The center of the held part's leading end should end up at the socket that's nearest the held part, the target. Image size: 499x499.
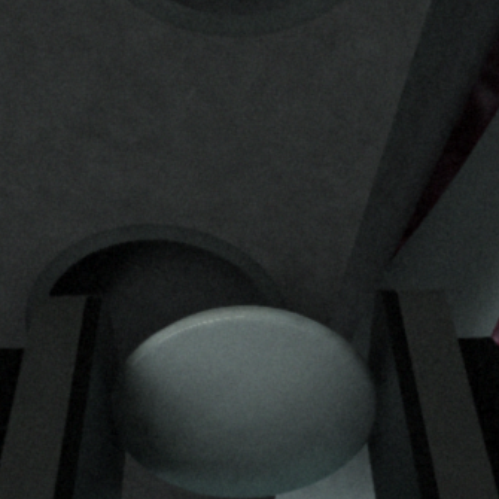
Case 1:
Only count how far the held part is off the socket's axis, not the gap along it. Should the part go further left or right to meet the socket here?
left

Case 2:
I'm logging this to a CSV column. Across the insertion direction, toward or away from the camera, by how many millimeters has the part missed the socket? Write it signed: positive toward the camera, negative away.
10.1

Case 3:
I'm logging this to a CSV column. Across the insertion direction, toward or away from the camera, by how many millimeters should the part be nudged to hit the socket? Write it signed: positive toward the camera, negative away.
-10.1

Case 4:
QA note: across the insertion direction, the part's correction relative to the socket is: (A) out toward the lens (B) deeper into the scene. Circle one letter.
B
